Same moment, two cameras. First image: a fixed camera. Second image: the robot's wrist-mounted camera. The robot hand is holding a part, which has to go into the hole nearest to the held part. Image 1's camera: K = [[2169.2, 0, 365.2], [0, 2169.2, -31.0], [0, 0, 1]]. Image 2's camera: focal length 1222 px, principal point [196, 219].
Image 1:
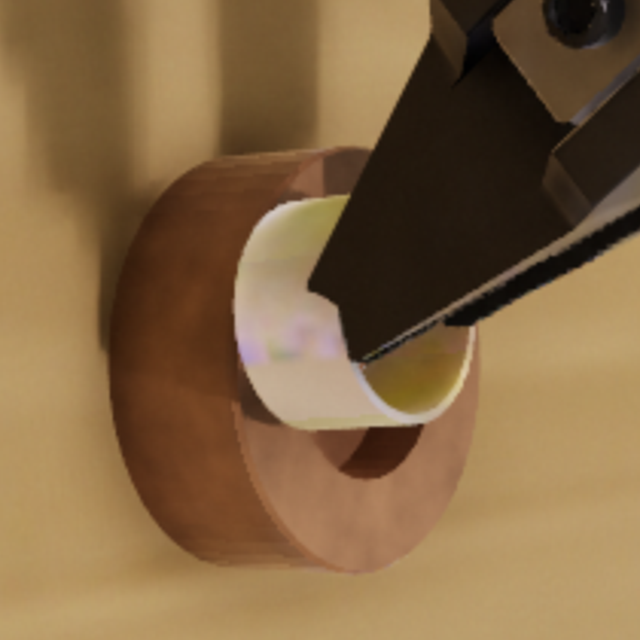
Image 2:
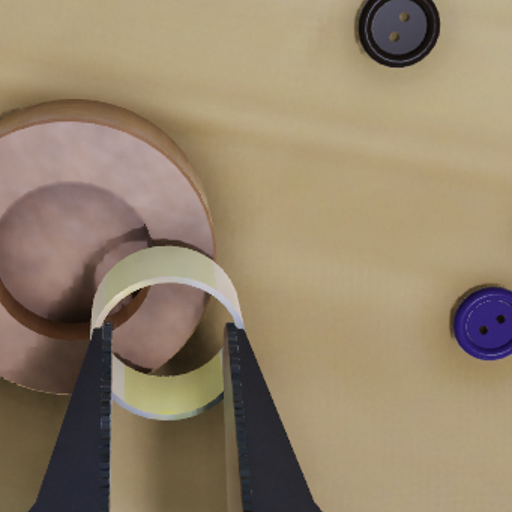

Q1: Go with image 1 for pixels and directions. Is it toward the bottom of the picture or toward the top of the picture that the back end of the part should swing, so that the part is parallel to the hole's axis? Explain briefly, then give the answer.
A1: Leading end at [307, 314]
10 mm back along its center line: [400, 305]
If it were straight, that would be at [402, 311]
The difference has a component of 6.0 px toward the top of the picture
At about 12.07 px/mm, that's 6.0 / 12.07 = 0.5 mm
Its back end leans asin(0.5 / 10) = 3° that way, so its leading end points toward the bottom of the picture
=> Down
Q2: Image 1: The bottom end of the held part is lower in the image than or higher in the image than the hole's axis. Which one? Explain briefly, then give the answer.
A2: Leading end at [307, 314], hole at [367, 356]
Gap along the axis ≈ 3.4 mm
Pushed straight in, it lands at [276, 315]
Its miss has a component of 42.6 px toward the top of the picture
Scale that way ≈ 11.29 px/mm
Offset = 42.6 / 11.29 = 3.8 mm
=> Higher
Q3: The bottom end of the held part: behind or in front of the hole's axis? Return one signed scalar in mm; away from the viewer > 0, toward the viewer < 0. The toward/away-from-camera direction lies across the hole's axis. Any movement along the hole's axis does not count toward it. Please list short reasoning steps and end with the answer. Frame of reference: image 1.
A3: Image 1: leading end at [307, 314], hole at [367, 356]
Image 2: leading end at [165, 315], hole at [71, 262]
Let g be the gap along the axis, d the offset away from image 1's camera, and s the offset downward in image 1
s ≈ -3.8 mm
In image 1 it looks -5.2 mm out along the axis: 0.81 g + 0.58 d + 0.01 s = -5.2
In image 2 it looks 13.4 mm across the axis (right is positive): -1.0 d + 0.02 s = 13.4
Solving: g = 3.3 mm, d = -13.5 mm
=> -13.5
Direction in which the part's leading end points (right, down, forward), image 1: [-0.80, 0.17, 0.58]
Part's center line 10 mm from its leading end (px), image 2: [168, 346]
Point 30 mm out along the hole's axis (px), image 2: [57, 345]
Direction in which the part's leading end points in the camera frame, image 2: [-0.06, -0.32, 0.95]
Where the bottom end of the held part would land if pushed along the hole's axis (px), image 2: [165, 306]
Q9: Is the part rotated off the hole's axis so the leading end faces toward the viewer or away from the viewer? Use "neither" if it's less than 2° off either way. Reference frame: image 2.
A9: Toward
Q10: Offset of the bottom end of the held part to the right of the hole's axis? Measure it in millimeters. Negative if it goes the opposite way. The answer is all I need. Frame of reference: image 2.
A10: 12.8
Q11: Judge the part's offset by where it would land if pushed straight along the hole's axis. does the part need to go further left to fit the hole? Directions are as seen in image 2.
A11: yes
